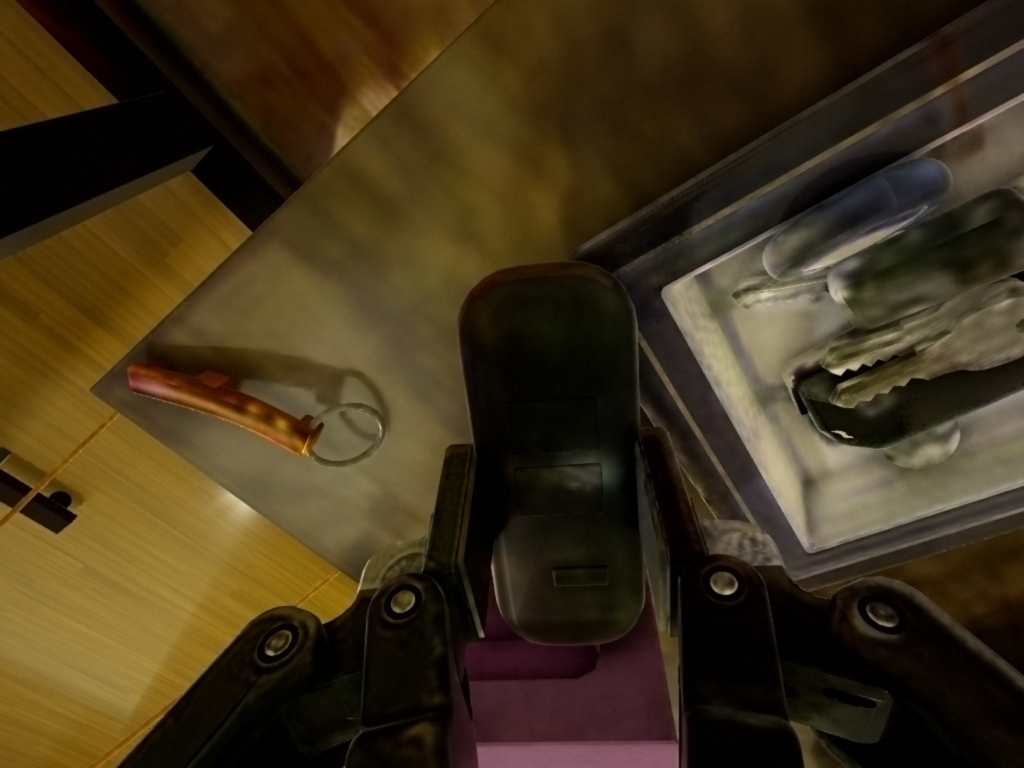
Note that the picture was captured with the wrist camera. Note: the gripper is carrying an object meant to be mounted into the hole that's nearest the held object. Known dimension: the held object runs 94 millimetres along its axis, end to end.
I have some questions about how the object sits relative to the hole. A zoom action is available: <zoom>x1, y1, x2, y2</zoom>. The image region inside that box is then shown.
<zoom>310, 208, 870, 768</zoom>
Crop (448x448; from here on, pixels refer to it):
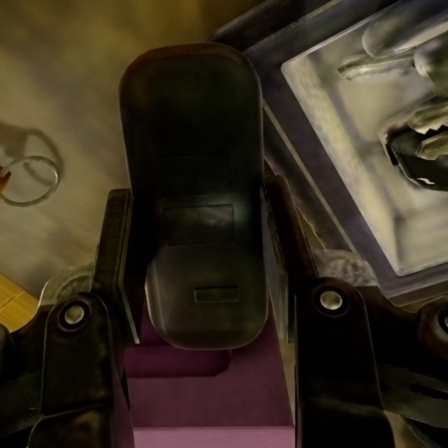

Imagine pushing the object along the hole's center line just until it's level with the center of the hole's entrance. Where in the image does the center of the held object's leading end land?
(211,345)

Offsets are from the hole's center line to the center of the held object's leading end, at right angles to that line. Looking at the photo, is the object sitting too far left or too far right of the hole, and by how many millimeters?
Too far right, 14 mm

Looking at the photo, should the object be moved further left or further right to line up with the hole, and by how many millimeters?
Further left, 14 mm

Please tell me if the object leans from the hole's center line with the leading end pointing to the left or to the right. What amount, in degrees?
Left, 2°

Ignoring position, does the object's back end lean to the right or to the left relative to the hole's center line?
Right

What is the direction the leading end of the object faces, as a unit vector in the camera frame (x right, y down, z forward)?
[0.11, 0.93, 0.36]

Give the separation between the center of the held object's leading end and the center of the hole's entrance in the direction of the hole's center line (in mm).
2 mm

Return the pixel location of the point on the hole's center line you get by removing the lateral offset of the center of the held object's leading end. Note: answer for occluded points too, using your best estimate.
(165,344)

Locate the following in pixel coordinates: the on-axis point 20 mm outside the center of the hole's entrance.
(158,311)

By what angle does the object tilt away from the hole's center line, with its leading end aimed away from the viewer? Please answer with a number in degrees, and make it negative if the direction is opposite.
-13

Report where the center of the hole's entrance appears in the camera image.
(166,348)

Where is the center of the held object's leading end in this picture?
(210,341)
